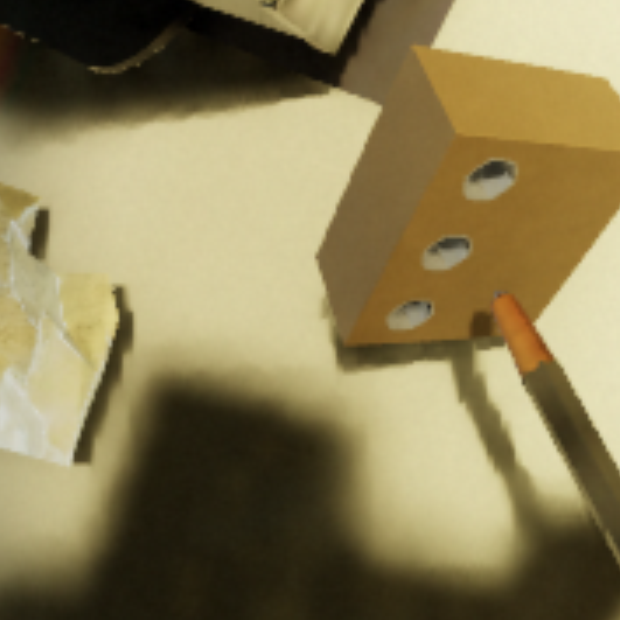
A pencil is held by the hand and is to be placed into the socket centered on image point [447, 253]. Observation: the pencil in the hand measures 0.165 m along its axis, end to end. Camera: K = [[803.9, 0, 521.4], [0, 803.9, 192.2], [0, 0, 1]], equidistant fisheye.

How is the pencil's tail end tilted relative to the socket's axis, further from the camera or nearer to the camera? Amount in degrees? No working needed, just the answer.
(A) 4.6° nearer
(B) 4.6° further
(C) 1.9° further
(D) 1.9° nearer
B
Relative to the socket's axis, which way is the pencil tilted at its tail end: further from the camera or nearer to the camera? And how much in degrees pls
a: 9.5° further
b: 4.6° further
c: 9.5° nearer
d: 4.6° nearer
b
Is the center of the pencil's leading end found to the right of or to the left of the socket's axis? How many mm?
Right, 5.4 mm
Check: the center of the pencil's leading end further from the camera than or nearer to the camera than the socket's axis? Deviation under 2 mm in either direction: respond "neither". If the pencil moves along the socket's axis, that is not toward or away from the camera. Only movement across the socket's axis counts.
Further
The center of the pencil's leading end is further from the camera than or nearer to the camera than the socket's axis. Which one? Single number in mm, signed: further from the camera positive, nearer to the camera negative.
4.3
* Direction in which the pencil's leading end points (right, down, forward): [-0.44, -0.74, 0.52]
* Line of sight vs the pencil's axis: 64.1°
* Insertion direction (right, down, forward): [-0.39, -0.71, 0.59]
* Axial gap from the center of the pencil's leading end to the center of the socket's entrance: 9.1 mm
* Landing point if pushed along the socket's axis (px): (478, 252)
